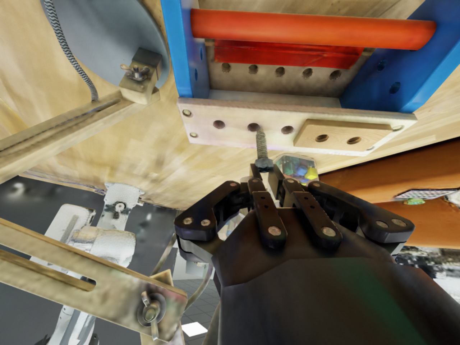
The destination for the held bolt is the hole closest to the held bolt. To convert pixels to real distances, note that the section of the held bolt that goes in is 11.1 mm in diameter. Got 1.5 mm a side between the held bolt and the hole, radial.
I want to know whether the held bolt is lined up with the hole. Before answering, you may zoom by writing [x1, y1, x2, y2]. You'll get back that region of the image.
[210, 100, 310, 200]
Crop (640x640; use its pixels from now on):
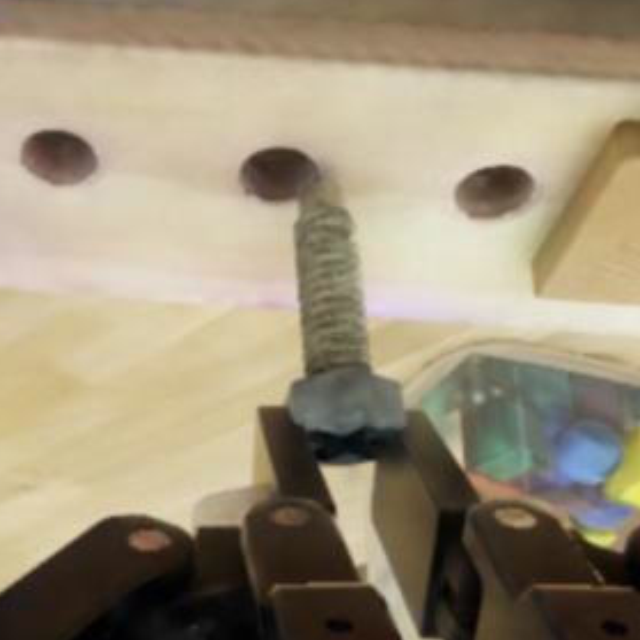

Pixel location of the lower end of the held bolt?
(321, 193)

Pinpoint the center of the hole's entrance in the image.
(277, 176)

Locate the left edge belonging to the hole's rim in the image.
(238, 177)

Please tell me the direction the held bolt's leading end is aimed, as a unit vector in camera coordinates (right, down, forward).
[0.00, -0.92, 0.40]

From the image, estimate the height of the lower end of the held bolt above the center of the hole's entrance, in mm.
3 mm

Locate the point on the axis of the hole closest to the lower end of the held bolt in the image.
(277, 187)

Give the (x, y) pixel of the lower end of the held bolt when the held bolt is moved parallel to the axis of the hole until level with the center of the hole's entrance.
(321, 181)

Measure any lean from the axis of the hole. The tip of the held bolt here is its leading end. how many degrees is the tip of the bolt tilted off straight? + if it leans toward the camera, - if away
+3.0°

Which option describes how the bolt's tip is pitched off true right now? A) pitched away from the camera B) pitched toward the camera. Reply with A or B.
B

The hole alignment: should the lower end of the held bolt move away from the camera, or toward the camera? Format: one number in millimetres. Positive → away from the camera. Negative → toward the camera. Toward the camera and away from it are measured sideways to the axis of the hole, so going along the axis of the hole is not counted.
-2

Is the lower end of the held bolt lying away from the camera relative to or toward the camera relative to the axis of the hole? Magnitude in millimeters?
away, 2 mm

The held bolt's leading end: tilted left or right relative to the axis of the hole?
left

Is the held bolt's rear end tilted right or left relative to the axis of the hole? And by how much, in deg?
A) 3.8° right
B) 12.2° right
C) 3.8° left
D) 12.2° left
A

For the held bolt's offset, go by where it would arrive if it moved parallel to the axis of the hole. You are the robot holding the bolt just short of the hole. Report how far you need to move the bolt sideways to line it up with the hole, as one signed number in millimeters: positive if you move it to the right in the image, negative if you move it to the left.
-8 mm
